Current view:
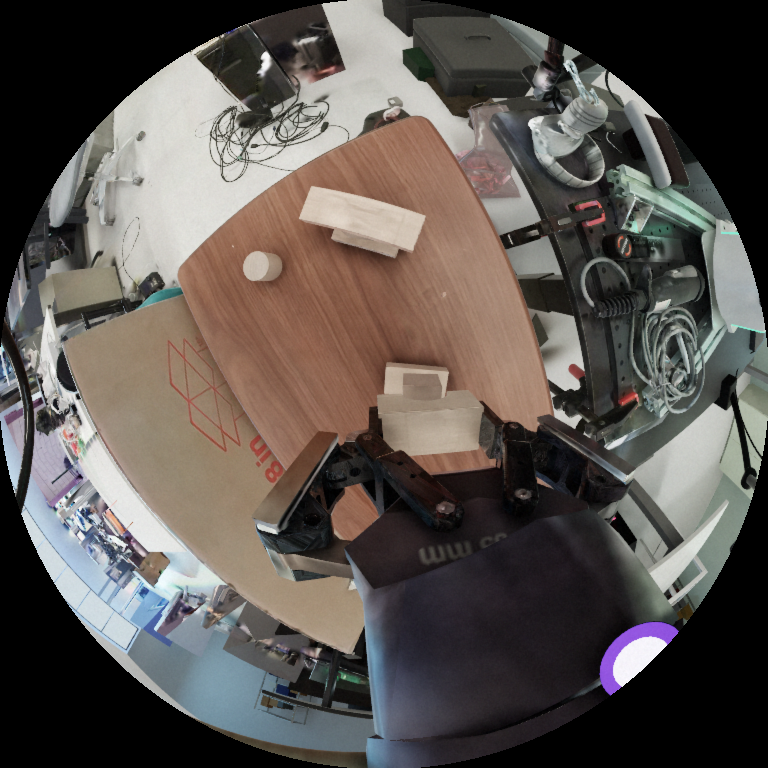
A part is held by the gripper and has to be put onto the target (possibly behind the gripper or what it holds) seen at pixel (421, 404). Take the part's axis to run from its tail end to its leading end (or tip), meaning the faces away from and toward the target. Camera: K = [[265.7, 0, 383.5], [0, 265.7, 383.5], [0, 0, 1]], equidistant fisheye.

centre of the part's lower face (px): [423, 412]
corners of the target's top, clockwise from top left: [402, 385], [442, 386], [439, 423], [401, 422]
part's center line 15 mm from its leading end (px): [428, 422]
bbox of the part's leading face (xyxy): [377, 389, 468, 434]
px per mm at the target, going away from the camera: 1.2
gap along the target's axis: 20 mm
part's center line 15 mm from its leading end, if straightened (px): [425, 423]
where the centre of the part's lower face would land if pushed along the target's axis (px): [422, 400]
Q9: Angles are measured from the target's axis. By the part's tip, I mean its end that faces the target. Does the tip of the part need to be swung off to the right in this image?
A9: Yes.
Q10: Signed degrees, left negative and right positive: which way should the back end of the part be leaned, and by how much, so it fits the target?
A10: -7.3°
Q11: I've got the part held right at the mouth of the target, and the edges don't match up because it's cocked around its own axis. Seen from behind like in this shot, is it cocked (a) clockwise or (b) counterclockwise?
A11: b
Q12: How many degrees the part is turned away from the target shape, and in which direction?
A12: 1.7° counterclockwise
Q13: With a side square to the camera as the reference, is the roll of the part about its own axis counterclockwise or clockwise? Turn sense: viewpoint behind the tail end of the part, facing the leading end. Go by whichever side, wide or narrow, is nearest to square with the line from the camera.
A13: clockwise
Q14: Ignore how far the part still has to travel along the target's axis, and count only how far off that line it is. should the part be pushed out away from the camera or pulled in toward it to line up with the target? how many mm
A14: pushed out away from the camera, 4 mm
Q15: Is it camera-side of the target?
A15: Yes.
